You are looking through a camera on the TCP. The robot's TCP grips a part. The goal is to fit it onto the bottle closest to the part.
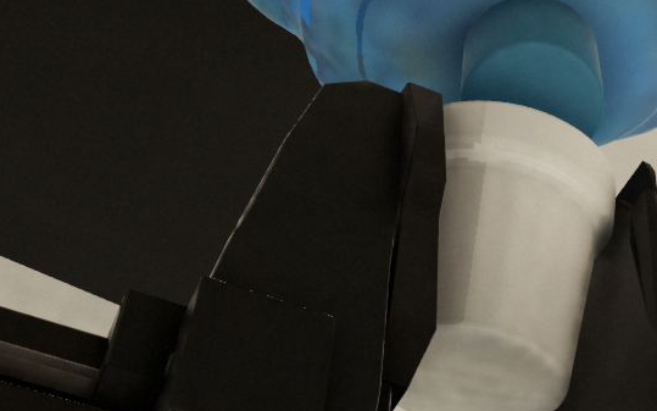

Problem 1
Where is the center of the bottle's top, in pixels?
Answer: [532, 108]
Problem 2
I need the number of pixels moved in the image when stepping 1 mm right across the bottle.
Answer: 9.4
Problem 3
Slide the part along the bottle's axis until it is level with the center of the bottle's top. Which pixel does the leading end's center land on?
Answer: [495, 141]
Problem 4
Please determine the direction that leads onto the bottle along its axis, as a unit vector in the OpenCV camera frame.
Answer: [0.01, -0.52, 0.86]
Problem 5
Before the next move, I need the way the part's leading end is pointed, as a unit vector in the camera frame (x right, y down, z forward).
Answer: [0.12, -0.78, 0.62]
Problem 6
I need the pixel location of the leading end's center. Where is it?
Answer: [495, 178]
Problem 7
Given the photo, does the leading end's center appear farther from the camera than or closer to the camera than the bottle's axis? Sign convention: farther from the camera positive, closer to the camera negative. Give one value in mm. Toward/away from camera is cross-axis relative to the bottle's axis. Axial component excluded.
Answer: +4
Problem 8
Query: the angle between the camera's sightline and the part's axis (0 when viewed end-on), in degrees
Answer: 52
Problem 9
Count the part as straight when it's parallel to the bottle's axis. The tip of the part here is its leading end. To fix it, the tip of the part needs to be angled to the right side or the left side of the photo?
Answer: It needs to be angled to the left side.
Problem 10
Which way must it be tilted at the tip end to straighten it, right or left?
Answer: left
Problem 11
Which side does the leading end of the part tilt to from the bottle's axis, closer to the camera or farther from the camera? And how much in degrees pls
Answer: 20° closer
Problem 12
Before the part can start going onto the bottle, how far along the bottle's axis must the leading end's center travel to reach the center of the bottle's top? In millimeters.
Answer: 8 mm
